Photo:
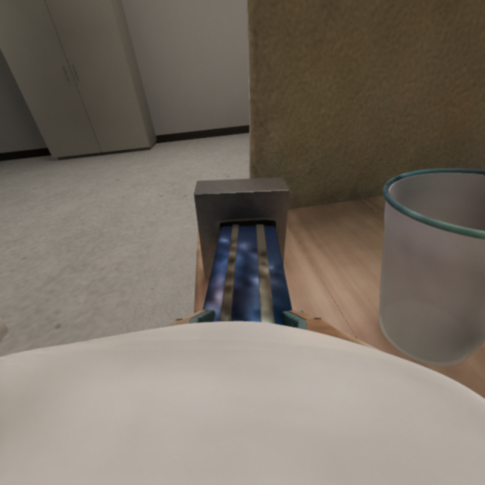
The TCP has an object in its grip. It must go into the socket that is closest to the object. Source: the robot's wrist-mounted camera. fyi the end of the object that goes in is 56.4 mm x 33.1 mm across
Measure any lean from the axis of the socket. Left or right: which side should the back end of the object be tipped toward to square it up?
Right

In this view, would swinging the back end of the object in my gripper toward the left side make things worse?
Yes

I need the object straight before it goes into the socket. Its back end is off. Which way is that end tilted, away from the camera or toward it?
Toward the camera.

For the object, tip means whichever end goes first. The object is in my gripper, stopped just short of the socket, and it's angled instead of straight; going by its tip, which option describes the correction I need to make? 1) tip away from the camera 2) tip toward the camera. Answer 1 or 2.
2

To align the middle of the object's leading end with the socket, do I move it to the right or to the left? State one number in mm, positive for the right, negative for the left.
0.1
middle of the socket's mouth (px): (247, 235)
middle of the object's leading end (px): (248, 238)
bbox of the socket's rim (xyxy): [218, 219, 276, 251]
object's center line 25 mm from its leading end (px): (248, 250)
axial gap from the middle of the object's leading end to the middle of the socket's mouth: 4.7 mm
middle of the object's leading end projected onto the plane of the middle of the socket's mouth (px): (247, 235)
